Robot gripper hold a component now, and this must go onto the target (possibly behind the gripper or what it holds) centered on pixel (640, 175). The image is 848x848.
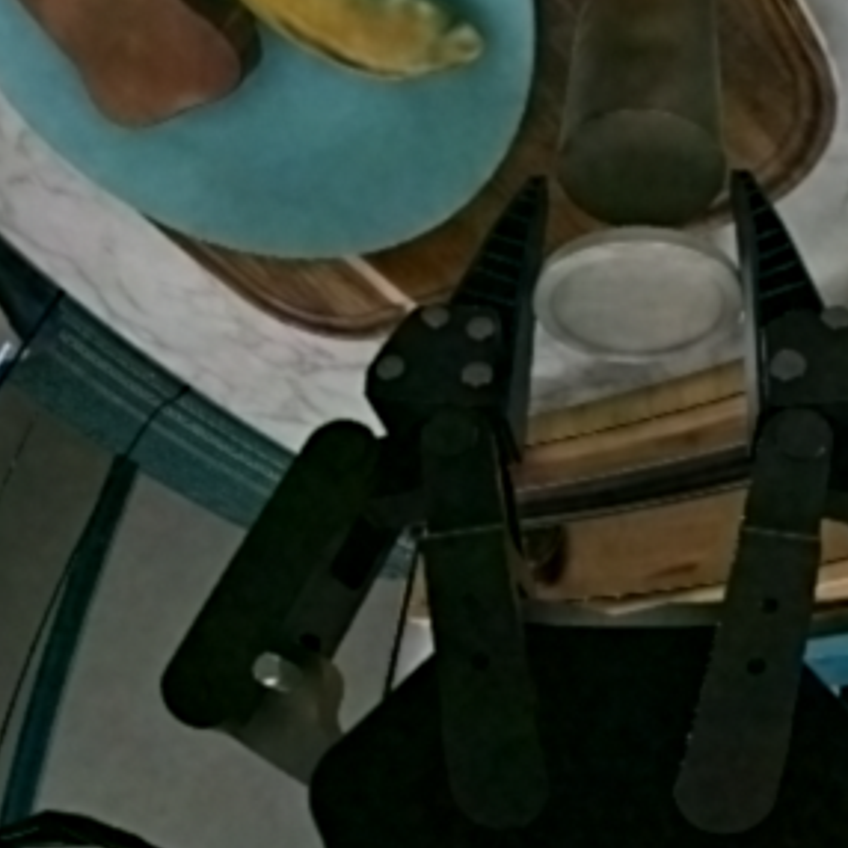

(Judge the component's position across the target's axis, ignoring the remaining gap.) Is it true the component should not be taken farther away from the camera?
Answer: Yes

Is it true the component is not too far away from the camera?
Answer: No
